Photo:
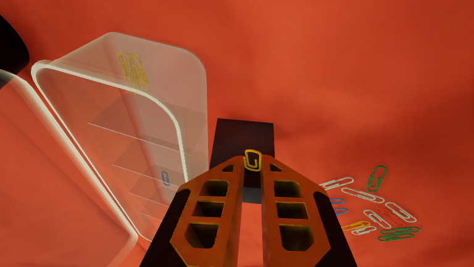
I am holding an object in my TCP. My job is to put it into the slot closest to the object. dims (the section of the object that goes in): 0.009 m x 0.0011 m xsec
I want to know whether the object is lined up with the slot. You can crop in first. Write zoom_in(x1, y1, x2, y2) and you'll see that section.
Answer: zoom_in(200, 120, 320, 240)
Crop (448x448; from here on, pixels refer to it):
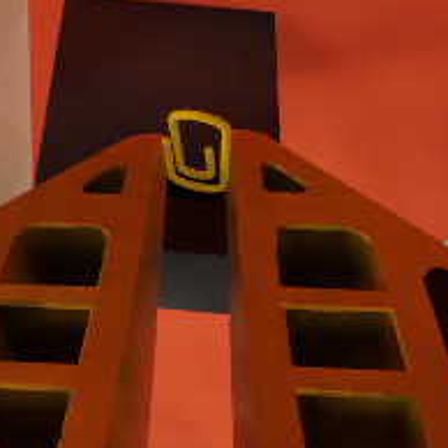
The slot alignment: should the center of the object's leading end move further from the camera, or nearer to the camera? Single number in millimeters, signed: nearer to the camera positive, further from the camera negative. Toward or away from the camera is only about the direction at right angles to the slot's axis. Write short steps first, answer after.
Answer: Leading end at (198, 187), slot at (183, 181)
Gap along the axis ≈ 11.5 mm
Pushed straight in, it lands at (190, 226)
Its miss has a component of 42.0 px nearer to the camera
Scale that way ≈ 5.23 px/mm
Offset = 42.0 / 5.23 = 8.0 mm
So: -8.0
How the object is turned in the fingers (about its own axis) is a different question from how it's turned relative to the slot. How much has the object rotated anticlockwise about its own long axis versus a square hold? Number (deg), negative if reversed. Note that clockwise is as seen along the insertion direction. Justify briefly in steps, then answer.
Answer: Across its leading end, its midline runs from (177, 183) to (219, 192)
Square in the fingers, that would run from (176, 187) to (219, 188)
So it's rolled about 10° clockwise
So: -10
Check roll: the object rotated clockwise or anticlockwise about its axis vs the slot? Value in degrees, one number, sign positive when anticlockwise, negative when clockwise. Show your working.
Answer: Across its leading end, its midline runs from (177, 183) to (219, 192)
Matched to the slot, that would run from (176, 186) to (219, 188)
So it's rolled about 9° clockwise
So: -9
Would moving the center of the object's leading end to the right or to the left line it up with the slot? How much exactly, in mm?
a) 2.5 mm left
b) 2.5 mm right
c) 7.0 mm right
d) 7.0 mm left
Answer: a
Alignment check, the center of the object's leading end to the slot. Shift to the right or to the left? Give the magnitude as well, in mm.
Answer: left, 2.5 mm
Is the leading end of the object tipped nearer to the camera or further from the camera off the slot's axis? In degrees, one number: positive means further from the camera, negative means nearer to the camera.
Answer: +19
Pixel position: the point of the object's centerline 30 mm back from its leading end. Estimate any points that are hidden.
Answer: (192, 126)
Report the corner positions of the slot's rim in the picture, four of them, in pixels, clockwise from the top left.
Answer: (141, 161), (226, 169), (226, 202), (139, 194)
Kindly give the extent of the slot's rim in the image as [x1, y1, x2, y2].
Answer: [139, 161, 226, 202]
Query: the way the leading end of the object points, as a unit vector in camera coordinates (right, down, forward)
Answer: [0.08, 0.39, 0.92]
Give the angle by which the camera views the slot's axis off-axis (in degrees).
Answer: 33 degrees
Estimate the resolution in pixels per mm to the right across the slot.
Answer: 6.0
